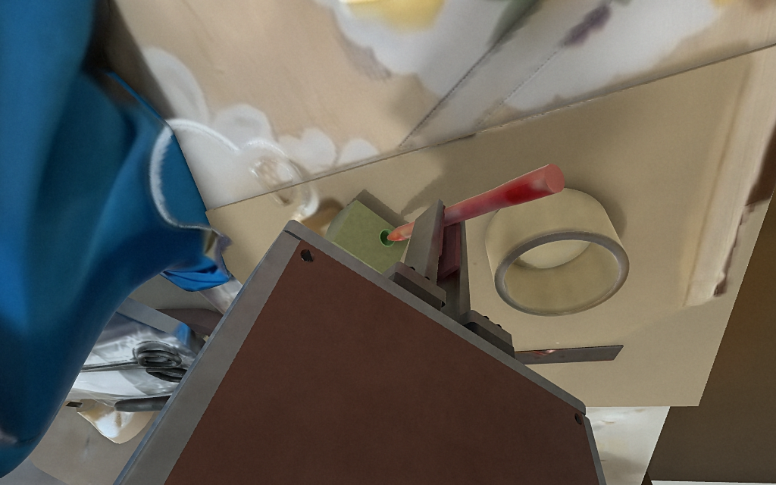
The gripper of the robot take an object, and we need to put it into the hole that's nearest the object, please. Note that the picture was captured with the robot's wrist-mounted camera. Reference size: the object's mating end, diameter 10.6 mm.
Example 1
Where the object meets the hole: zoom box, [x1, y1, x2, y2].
[340, 200, 440, 300]
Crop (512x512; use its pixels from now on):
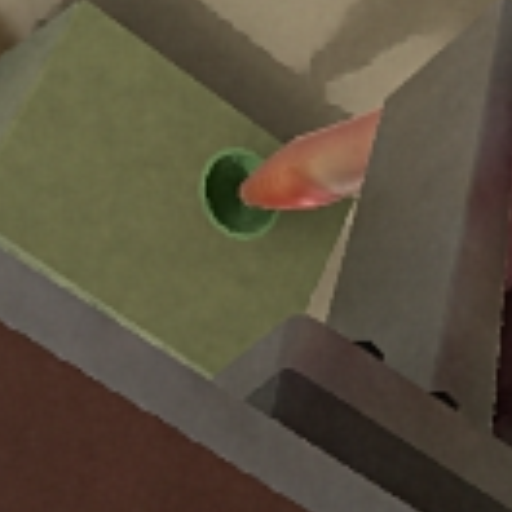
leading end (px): (251, 192)
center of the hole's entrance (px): (240, 193)
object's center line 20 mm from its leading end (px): (311, 170)
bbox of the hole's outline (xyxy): [204, 153, 275, 233]
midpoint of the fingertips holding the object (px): (508, 103)
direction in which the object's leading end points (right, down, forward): [-0.44, 0.15, 0.89]
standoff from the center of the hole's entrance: 4.3 mm
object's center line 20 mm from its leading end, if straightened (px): (320, 163)
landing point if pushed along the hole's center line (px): (237, 198)
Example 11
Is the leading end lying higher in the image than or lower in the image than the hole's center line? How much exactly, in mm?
0.6 mm lower
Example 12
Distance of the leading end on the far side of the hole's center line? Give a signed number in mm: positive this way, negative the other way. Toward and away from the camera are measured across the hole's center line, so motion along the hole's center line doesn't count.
-0.9
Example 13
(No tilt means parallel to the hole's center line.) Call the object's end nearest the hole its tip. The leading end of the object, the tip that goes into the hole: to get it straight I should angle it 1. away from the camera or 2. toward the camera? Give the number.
2
